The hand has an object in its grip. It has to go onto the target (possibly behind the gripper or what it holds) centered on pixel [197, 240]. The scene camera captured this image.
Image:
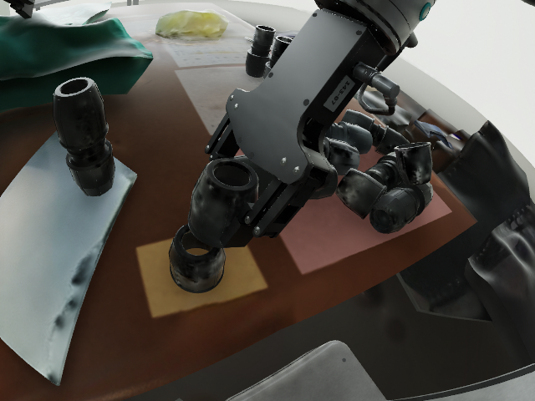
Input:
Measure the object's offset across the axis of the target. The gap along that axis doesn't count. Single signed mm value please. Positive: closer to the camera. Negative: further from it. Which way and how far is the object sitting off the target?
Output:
-13.2
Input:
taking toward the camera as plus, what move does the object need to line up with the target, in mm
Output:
+13.2 mm
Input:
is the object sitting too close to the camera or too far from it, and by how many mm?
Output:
too far from the camera, 13.2 mm
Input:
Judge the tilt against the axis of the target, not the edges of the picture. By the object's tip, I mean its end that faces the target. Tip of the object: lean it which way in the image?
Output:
Right
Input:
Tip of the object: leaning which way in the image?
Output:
Left
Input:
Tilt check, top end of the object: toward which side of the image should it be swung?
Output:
Left
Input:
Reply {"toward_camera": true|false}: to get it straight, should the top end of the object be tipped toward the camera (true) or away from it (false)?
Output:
{"toward_camera": true}
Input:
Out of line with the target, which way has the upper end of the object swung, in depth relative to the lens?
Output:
Away from the lens
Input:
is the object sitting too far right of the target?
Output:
yes
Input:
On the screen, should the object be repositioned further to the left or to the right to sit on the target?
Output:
It should be repositioned further to the left.
